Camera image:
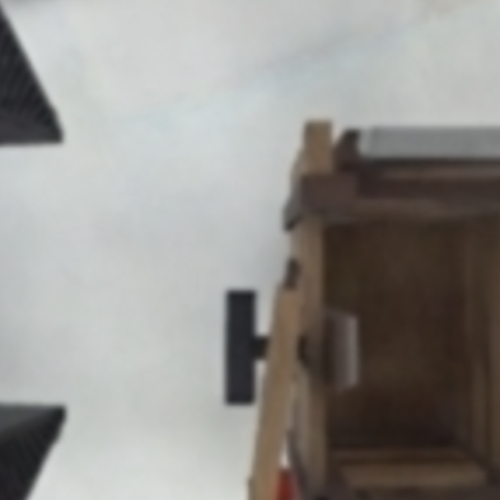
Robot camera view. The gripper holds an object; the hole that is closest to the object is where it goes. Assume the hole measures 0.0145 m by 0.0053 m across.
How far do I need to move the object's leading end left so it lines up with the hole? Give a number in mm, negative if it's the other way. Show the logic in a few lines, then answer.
Leading end at (293,258), hole at (318,210)
Gap along the axis ≈ 17.5 mm
Pushed straight in, it lands at (292,208)
Its miss has a component of 25.5 px left
Scale that way ≈ 2.83 px/mm
Offset = 25.5 / 2.83 = 9.0 mm
Final answer: -9.0
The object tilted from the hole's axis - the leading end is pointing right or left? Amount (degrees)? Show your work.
Leading end at (293,258)
50 mm back along its center line: (275,397)
If it were straight, that would be at (295,402)
The difference has a component of 20.5 px left
At about 2.84 px/mm, that's 20.5 / 2.84 = 7.2 mm
Its rear end leans asin(7.2 / 50) = 8° that way, so its leading end points right
Final answer: Right, 8°
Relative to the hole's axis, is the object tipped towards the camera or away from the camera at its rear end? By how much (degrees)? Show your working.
If it were straight, the object would be seen about 89° from end-on
It's seen about 96° from end-on
Its rear end leans 96 - 89 = 7° away from the camera, so its leading end points towards the camera
Final answer: Away, 7°
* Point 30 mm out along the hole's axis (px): (319,293)
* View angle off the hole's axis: 86°
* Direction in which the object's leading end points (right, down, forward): [0.13, -0.98, -0.13]
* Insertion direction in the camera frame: [-0.01, -1.00, -0.01]
